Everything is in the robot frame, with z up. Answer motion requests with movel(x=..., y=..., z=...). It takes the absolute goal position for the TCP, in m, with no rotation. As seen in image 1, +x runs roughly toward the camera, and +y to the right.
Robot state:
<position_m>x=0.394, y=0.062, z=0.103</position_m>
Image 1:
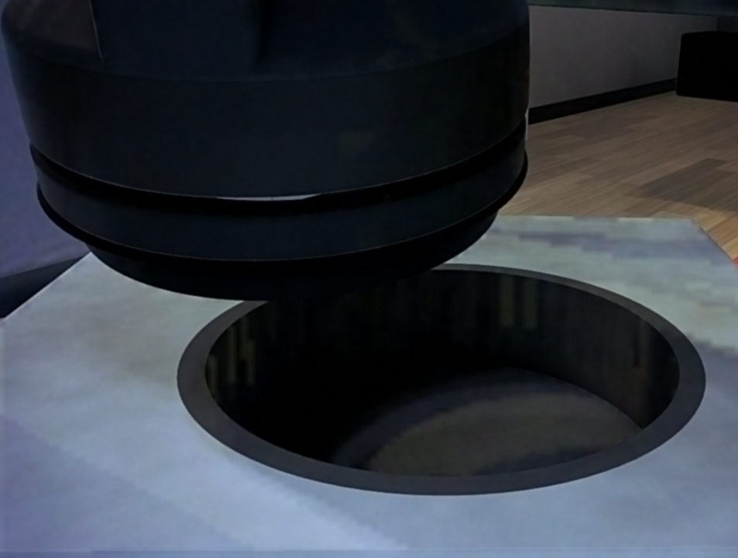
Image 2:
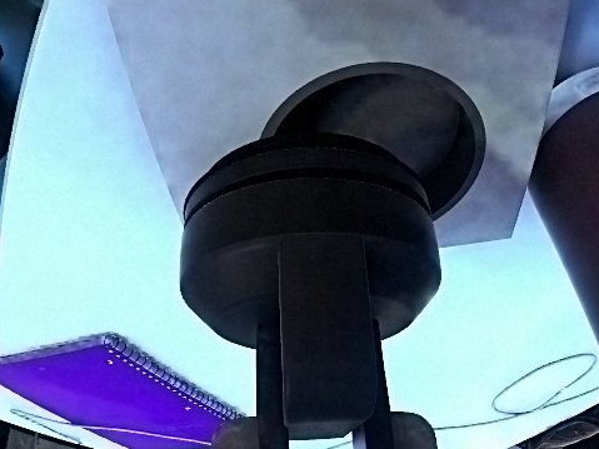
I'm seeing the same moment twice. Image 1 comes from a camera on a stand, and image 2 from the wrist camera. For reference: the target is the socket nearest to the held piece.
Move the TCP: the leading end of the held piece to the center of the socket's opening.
movel(x=0.403, y=0.088, z=0.078)
